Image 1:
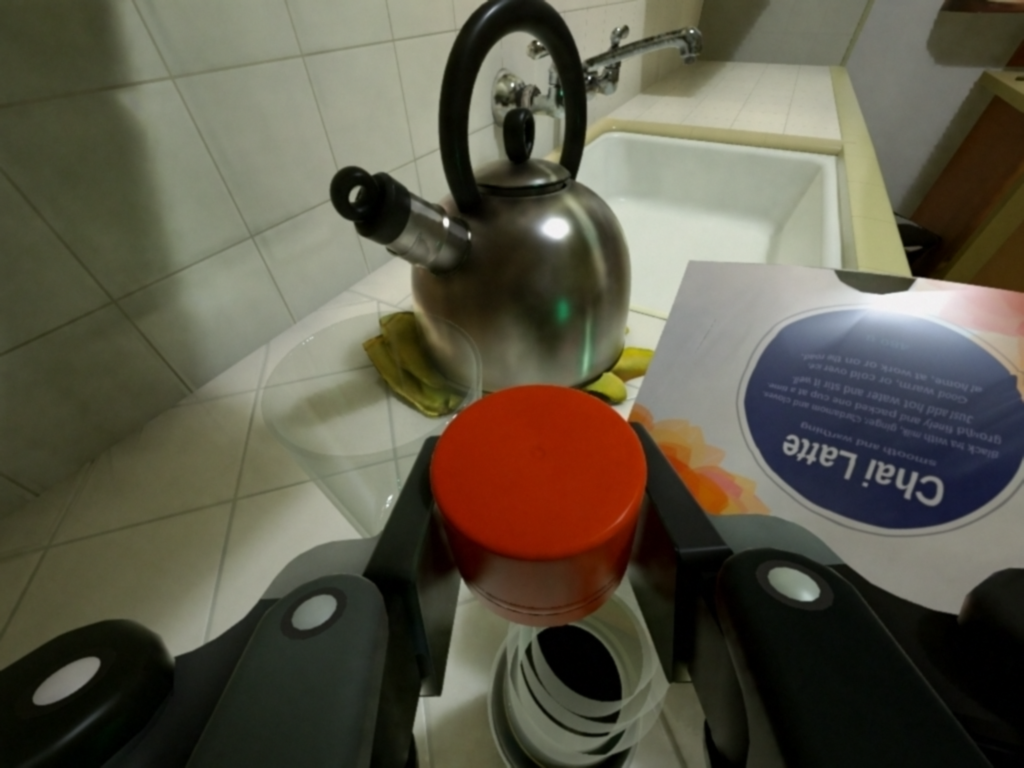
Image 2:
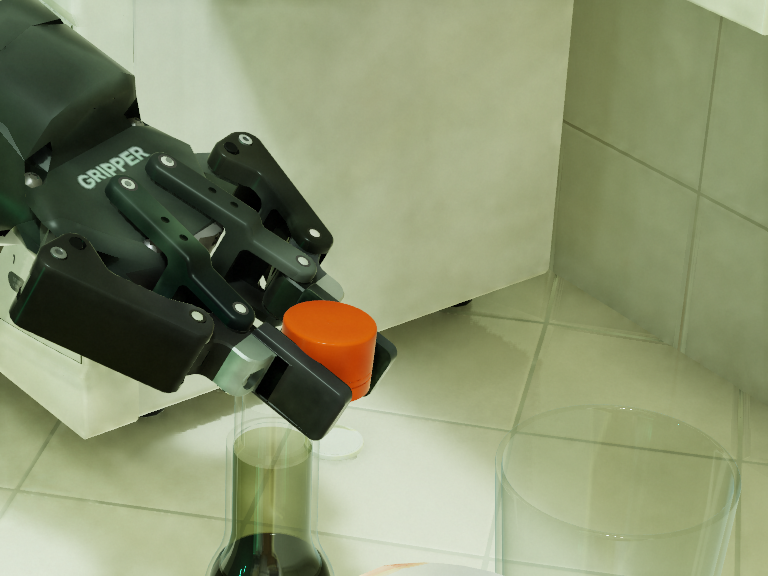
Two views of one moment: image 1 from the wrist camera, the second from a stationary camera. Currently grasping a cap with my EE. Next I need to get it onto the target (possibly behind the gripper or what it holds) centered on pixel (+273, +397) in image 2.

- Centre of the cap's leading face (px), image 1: (540, 531)
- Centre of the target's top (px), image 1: (597, 623)
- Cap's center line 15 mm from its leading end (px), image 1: (537, 482)
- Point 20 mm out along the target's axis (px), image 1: (617, 581)
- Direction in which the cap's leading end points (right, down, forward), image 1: [0.08, 0.75, 0.66]
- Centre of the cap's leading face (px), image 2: (322, 380)
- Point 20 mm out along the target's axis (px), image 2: (274, 345)
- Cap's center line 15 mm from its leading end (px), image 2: (327, 341)
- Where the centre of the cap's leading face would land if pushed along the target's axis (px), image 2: (322, 396)
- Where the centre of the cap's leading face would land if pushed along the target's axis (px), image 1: (539, 545)
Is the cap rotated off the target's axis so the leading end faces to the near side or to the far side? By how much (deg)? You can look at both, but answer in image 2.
1 deg to the near side
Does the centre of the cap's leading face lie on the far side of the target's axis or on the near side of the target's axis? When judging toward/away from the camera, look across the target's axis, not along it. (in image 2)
Far side
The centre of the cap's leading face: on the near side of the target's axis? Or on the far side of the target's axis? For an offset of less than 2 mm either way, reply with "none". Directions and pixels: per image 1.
Far side
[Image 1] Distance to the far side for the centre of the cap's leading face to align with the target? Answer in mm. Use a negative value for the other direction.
-10
